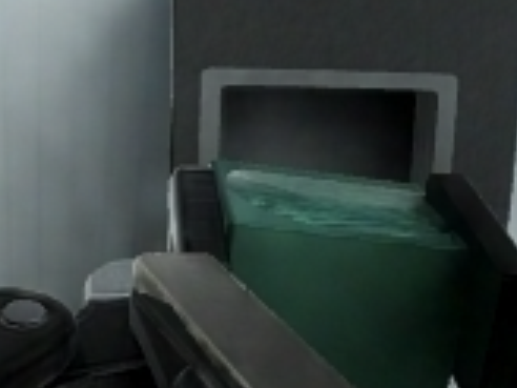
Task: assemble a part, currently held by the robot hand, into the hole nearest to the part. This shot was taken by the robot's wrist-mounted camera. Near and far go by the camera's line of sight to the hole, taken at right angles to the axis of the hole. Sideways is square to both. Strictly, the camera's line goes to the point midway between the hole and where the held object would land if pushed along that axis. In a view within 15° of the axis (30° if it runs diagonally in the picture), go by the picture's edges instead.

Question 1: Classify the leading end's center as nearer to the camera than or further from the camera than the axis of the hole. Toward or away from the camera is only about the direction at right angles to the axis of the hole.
Further
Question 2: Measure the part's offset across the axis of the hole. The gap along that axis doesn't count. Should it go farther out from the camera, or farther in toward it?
Farther in toward the camera, 2.9 mm.
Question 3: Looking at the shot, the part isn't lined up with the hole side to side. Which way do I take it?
Right
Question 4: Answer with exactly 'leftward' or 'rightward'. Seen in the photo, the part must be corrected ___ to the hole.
rightward
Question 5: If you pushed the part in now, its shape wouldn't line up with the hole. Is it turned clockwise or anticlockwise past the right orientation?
It's turned clockwise past it.
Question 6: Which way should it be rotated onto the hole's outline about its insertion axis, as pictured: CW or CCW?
CCW
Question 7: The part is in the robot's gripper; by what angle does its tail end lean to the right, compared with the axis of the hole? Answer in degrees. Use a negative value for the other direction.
2
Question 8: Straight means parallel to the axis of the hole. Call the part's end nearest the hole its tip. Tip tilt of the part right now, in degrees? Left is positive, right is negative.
+2°
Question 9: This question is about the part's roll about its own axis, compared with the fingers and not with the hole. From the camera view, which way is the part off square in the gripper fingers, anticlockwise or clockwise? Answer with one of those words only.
clockwise
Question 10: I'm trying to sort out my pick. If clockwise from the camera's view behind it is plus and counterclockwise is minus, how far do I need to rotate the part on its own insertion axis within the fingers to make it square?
-6°
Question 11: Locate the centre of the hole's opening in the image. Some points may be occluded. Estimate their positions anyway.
[326, 180]
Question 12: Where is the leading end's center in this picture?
[301, 256]
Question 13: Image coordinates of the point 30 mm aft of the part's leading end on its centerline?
[332, 323]
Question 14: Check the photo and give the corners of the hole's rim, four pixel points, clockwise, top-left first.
[220, 84], [439, 90], [423, 269], [214, 267]
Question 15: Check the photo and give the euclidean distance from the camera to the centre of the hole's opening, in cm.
20.4 cm
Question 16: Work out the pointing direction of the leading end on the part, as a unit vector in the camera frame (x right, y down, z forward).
[0.04, -0.28, 0.96]
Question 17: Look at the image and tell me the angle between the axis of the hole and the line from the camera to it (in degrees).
18°
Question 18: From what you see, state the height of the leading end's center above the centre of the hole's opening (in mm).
24.0 mm
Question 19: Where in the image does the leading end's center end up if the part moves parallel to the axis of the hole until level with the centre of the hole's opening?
[286, 214]
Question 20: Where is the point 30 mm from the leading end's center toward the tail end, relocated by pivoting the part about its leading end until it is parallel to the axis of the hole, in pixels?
[326, 324]
